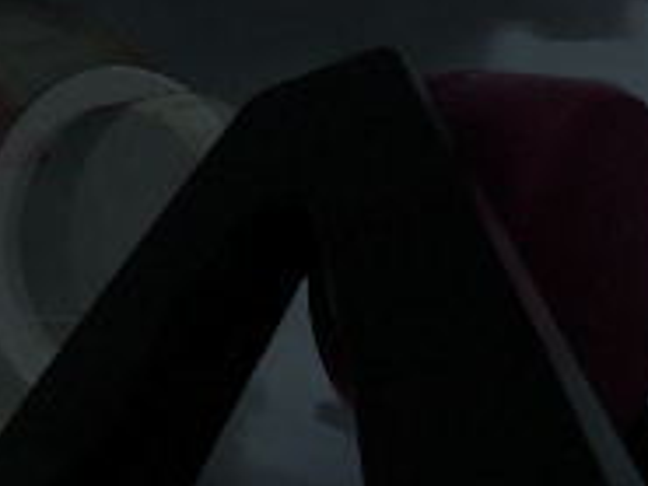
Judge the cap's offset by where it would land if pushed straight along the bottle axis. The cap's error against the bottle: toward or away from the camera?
Away
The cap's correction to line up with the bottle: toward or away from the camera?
Toward
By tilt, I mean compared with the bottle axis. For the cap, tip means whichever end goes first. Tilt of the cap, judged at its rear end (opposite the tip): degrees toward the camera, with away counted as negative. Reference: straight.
2°
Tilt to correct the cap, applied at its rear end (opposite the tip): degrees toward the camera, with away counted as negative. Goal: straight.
-2°
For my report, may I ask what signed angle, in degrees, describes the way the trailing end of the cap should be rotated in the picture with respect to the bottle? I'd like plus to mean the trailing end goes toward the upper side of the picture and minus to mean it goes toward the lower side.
+11°
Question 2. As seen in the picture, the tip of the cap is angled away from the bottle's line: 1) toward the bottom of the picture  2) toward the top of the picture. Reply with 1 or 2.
2
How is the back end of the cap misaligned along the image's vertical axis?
Tilted down
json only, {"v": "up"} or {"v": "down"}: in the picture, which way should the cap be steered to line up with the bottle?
{"v": "up"}
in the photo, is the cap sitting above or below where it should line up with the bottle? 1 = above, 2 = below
2
